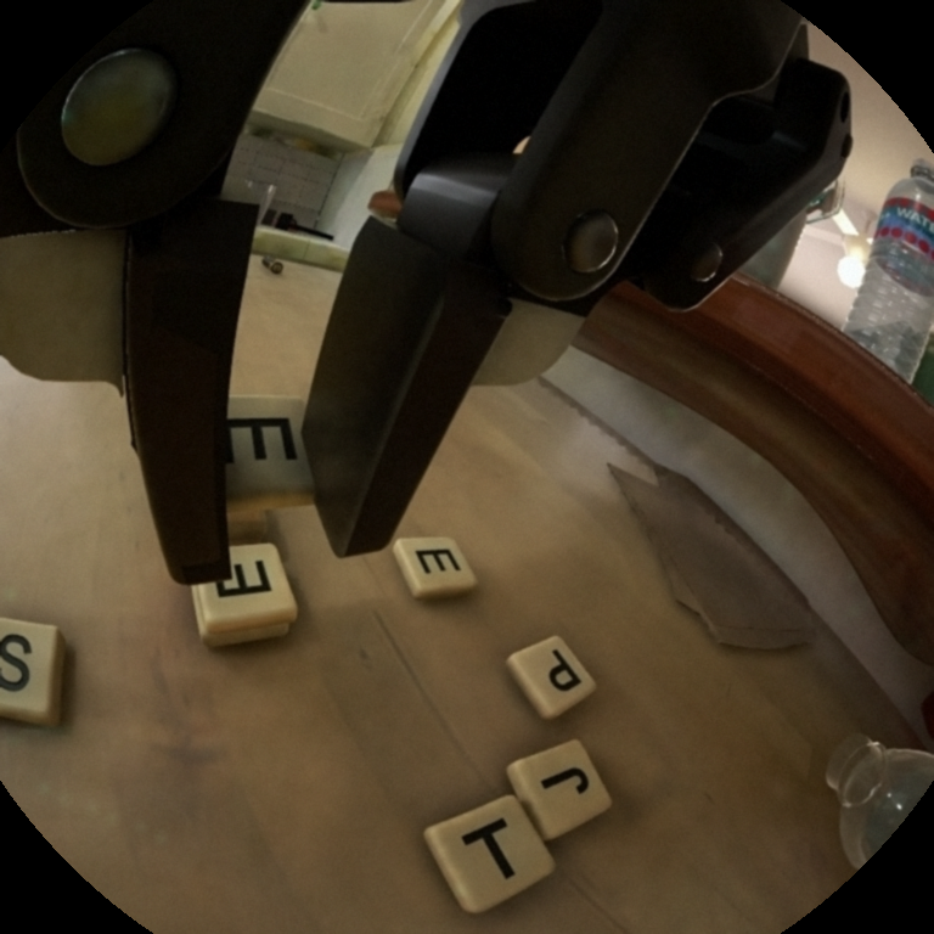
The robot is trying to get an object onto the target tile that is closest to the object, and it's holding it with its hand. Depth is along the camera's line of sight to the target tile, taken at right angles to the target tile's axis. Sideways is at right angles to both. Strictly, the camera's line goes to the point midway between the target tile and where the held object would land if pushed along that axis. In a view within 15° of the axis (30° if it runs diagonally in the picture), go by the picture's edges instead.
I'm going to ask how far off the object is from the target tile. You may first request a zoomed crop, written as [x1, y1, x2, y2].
[120, 390, 420, 690]
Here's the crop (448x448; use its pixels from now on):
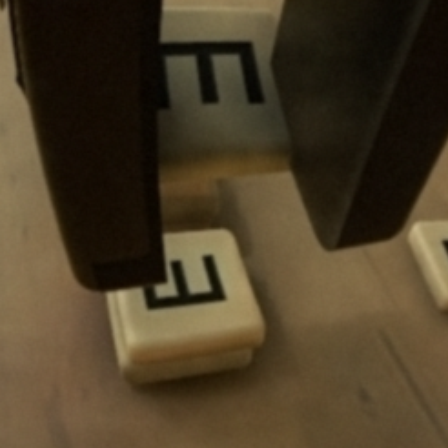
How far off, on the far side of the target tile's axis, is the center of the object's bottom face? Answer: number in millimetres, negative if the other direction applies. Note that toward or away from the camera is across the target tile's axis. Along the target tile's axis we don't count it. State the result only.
0
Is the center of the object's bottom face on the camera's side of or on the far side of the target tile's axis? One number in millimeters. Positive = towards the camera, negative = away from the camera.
0
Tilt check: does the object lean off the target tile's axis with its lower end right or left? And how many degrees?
1 deg left
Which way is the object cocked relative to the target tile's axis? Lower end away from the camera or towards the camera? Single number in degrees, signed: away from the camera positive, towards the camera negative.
+18
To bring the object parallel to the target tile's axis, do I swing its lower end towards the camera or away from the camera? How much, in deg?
18 deg towards
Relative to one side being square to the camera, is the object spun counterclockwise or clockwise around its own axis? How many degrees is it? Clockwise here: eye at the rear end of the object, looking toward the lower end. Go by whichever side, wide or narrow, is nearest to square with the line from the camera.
14 deg counterclockwise
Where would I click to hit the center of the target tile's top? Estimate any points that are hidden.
[183, 281]
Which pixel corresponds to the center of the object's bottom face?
[199, 99]
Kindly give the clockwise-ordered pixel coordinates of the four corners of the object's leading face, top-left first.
[109, 32], [268, 31], [303, 171], [116, 189]
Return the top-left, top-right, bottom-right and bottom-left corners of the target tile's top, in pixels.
[108, 234], [232, 224], [270, 329], [128, 350]
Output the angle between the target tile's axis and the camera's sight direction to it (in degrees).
38
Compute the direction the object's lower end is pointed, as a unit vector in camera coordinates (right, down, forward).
[-0.50, 0.57, 0.65]
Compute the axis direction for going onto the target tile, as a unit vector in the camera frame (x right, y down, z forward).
[-0.40, 0.80, 0.45]
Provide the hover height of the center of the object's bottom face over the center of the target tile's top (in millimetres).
29
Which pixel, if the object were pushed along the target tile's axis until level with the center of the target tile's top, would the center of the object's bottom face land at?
[185, 280]
